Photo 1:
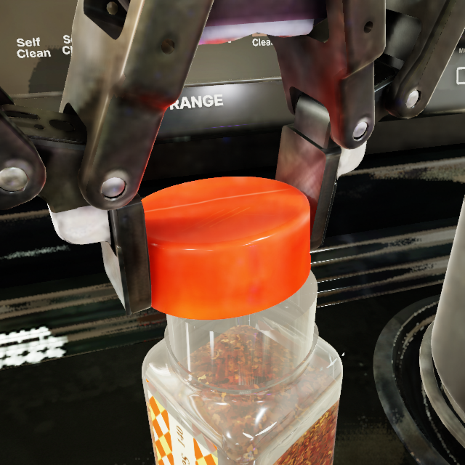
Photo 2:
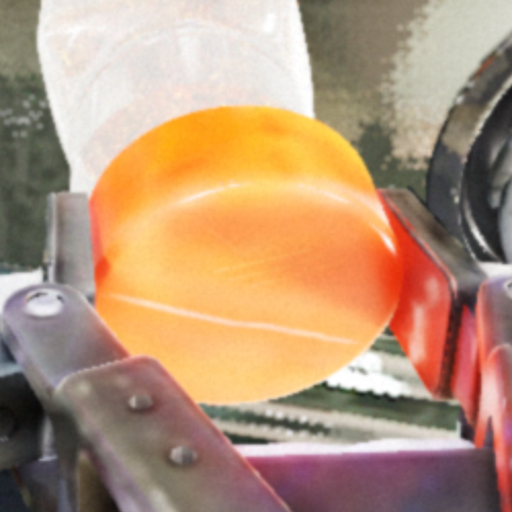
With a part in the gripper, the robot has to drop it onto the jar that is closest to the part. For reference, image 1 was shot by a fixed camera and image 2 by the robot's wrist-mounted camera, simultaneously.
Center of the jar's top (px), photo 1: [240, 282]
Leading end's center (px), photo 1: [222, 268]
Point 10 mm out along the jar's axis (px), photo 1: [239, 255]
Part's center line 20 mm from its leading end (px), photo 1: [216, 210]
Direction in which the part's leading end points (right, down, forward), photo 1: [0.08, 0.90, 0.42]
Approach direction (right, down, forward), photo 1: [0.03, 0.89, 0.46]
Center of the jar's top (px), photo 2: [197, 194]
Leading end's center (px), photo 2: [227, 222]
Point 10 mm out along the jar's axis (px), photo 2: [203, 226]
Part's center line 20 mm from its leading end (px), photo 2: [245, 299]
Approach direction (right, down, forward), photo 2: [-0.04, -0.53, 0.85]
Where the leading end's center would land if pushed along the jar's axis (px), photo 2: [223, 202]
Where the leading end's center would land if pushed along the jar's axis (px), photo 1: [223, 284]

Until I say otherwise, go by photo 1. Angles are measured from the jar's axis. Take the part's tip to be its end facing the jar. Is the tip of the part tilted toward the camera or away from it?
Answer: toward

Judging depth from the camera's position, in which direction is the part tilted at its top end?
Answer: Away from the camera's position

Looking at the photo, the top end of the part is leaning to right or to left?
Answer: left

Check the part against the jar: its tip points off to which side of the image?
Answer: Right

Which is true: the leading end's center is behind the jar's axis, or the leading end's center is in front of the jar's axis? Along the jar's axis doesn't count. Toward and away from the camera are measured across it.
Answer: In front
